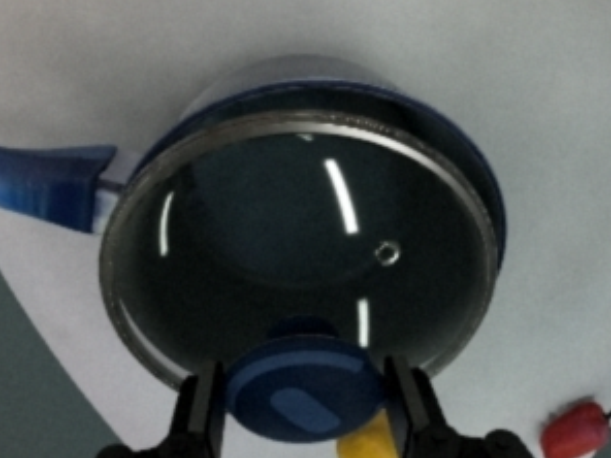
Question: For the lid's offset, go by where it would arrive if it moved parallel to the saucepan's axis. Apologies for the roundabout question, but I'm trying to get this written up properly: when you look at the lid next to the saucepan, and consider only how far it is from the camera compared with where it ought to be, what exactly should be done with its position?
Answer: Move it closer to the camera
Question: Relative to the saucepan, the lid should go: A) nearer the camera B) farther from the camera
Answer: A
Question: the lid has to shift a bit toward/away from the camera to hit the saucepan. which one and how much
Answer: toward, 8.5 mm
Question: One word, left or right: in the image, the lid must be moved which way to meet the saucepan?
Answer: right
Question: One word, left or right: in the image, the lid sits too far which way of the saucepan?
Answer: left
